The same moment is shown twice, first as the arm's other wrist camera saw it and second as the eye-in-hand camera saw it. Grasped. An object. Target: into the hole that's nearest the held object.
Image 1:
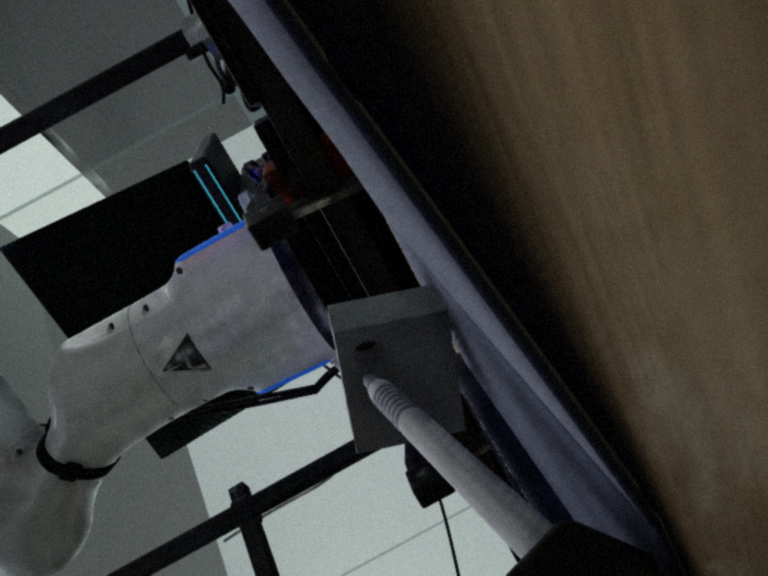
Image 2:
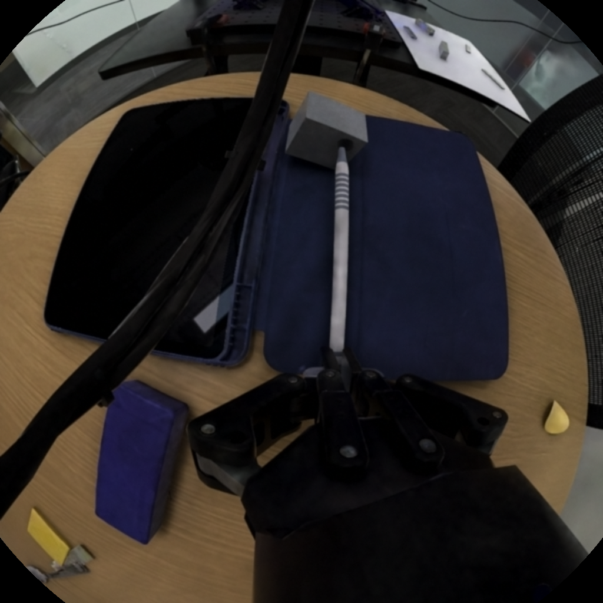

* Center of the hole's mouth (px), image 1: [370, 358]
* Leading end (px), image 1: [368, 379]
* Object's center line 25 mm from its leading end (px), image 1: [387, 398]
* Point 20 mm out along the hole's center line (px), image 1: [377, 378]
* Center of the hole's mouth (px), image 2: [345, 145]
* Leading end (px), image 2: [341, 147]
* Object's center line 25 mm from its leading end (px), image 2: [342, 177]
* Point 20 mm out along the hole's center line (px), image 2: [345, 164]
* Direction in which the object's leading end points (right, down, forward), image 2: [0.05, -1.00, 0.02]
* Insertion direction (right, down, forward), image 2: [0.08, -0.98, 0.20]
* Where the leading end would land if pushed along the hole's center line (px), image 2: [341, 140]
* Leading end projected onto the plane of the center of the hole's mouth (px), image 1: [365, 371]
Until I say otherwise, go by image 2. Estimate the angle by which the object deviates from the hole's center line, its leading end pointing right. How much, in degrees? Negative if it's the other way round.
0
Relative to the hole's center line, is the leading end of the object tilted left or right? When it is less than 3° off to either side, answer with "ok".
ok
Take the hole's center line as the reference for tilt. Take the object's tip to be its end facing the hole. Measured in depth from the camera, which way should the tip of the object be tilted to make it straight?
Away from the camera
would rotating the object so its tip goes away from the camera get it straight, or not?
yes
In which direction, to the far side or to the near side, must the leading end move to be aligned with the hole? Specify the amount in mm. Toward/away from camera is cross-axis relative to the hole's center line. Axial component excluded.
5 mm to the far side
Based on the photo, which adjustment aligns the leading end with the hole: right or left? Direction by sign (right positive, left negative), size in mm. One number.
3
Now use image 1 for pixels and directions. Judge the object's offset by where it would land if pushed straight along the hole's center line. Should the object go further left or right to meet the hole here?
right
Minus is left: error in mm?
-3 mm
